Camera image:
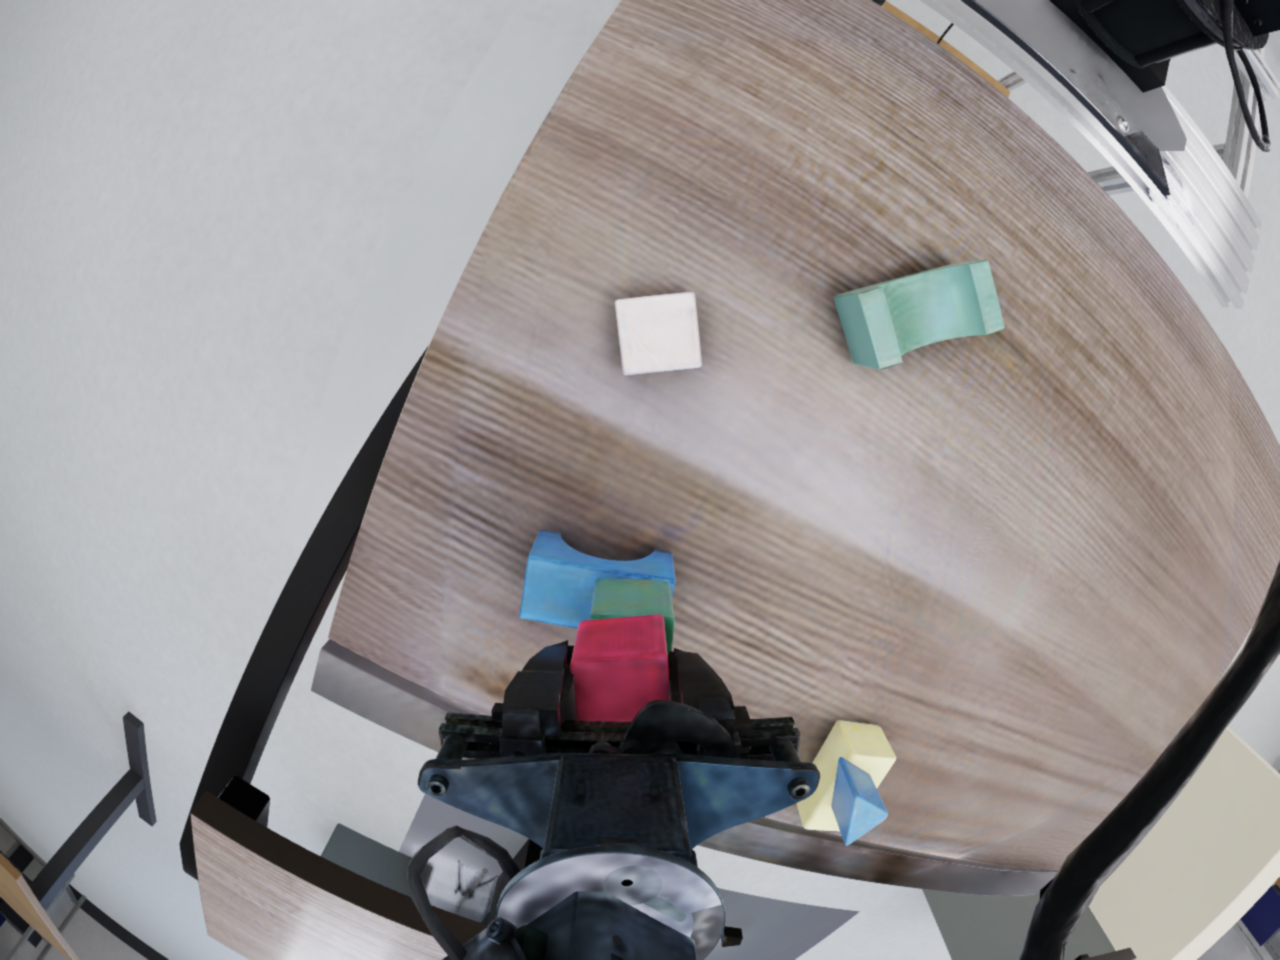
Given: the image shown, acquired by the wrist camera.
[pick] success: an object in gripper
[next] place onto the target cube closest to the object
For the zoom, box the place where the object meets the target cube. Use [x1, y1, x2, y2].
[540, 550, 730, 740]
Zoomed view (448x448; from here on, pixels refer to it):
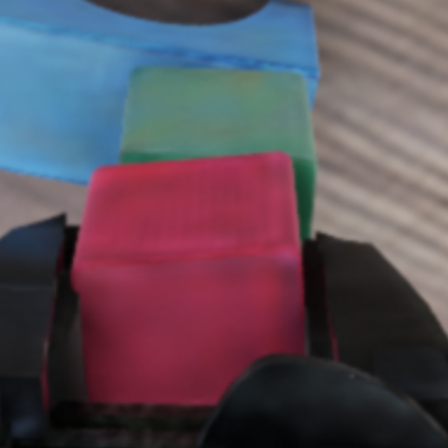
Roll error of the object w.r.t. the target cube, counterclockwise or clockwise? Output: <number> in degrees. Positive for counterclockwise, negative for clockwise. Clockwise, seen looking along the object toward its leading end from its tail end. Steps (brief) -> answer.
Across its leading end, its midline runs from (99, 250) to (296, 237)
Matched to the target cube, that would run from (98, 240) to (296, 247)
So it's rolled about 6° counterclockwise
Answer: +6
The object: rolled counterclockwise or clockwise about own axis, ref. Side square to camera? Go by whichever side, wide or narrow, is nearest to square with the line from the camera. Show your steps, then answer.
Across its leading end, its midline runs from (99, 250) to (296, 237)
Square to the camera, that would run from (98, 242) to (296, 246)
So it's rolled about 6° counterclockwise
Answer: Counterclockwise
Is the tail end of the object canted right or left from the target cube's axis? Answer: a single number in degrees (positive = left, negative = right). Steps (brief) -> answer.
Leading end at (197, 244)
20 mm back along its center line: (196, 315)
If it were straight, that would be at (194, 323)
The difference has a component of 1.8 px right
At about 7.32 px/mm, that's 1.8 / 7.32 = 0.2 mm
Its tail end leans asin(0.2 / 20) = 1° that way, so its leading end points left
Answer: -1
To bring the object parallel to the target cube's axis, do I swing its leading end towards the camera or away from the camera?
Towards
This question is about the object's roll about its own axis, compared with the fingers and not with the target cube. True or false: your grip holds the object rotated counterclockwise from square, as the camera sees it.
True
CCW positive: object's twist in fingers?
+5°
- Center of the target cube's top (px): (214, 238)
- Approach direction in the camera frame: [0.00, -0.27, 0.96]
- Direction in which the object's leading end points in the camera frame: [-0.02, -0.21, 0.98]
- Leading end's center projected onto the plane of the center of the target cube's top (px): (197, 239)
